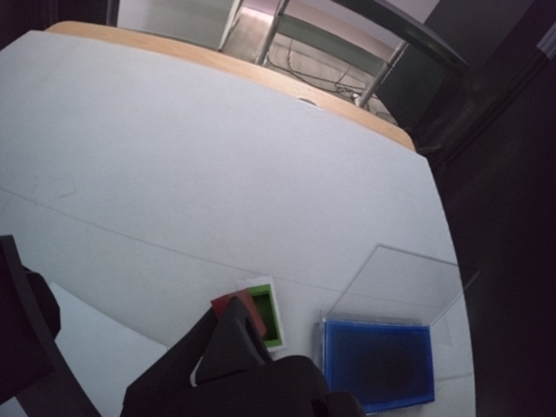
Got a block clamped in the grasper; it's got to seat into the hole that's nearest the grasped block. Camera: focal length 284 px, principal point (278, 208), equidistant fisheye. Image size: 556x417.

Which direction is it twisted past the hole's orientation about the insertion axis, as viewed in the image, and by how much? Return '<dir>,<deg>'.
counterclockwise,12
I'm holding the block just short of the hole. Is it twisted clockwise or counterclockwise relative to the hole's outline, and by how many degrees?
Counterclockwise, 12 degrees.
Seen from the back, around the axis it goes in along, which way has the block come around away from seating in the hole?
Counterclockwise
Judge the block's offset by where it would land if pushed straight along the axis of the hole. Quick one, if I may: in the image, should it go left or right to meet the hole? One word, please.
right
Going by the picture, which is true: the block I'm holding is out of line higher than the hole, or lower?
higher
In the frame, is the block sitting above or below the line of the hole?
Above
